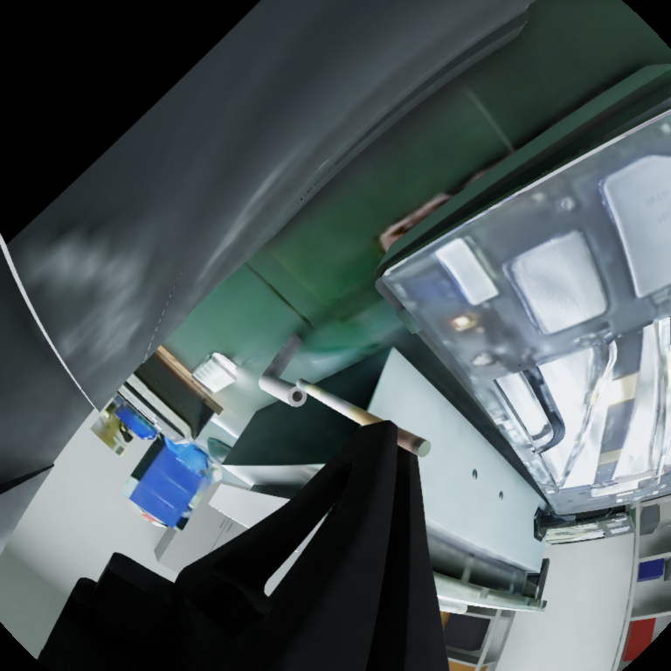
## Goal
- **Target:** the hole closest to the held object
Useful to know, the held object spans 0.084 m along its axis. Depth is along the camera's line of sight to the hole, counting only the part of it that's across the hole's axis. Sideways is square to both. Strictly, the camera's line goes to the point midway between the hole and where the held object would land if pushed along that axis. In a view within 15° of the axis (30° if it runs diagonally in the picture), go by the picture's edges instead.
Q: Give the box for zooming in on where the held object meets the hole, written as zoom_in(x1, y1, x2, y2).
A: zoom_in(260, 340, 360, 440)
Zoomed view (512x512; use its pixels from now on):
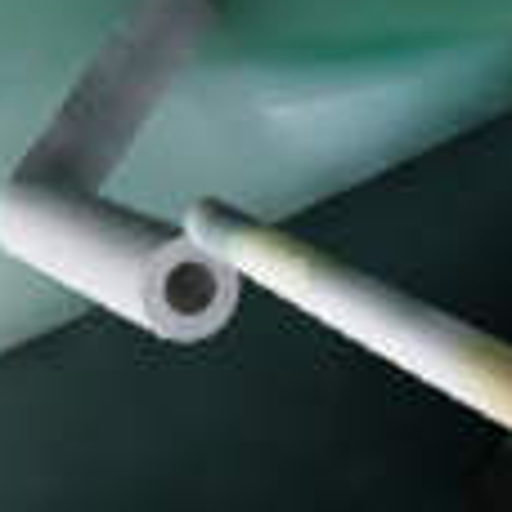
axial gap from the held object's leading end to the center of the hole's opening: 3.4 mm
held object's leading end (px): (207, 221)
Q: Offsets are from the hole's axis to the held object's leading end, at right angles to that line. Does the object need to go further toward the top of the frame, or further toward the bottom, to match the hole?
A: Further toward the bottom
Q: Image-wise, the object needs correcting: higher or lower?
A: Lower
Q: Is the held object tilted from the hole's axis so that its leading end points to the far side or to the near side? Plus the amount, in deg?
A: 1 deg to the far side
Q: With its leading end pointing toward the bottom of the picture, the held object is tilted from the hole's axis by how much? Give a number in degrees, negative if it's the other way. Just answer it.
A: -4
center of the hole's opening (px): (190, 288)
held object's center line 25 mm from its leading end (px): (323, 286)
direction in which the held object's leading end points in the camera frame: [-0.48, -0.07, 0.88]
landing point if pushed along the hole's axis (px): (192, 216)
